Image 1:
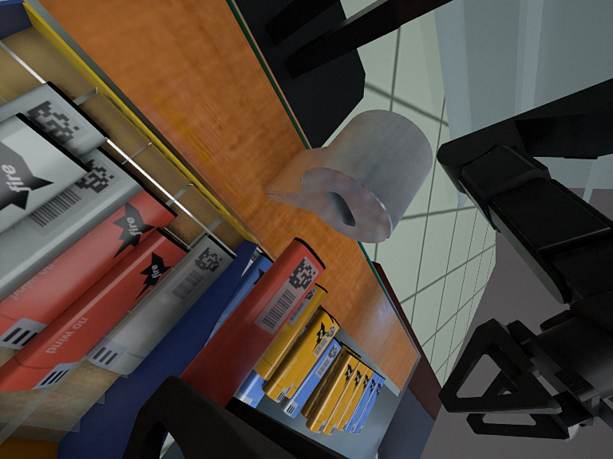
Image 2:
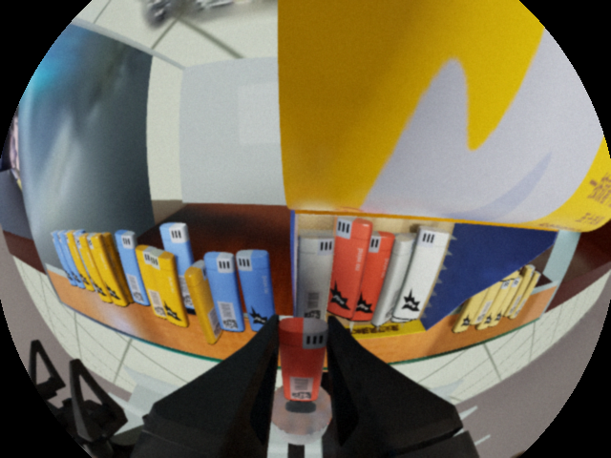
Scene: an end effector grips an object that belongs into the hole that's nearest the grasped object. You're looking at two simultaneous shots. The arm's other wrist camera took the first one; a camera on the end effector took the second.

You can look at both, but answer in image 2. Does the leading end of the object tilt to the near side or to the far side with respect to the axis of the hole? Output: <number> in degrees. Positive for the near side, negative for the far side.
1

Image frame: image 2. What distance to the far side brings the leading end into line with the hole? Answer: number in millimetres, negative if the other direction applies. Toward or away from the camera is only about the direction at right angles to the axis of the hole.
1.0

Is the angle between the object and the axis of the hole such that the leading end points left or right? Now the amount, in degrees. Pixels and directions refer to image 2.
0°
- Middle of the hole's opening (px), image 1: [341, 209]
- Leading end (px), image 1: [311, 253]
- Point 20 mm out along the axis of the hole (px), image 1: [320, 238]
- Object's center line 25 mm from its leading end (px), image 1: [277, 296]
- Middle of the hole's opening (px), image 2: [300, 406]
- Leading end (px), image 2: [301, 395]
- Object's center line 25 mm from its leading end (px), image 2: [301, 380]
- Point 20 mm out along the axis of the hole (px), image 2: [301, 398]
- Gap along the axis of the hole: 28.8 mm
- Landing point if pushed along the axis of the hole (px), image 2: [300, 407]
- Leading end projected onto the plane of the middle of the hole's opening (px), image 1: [343, 210]
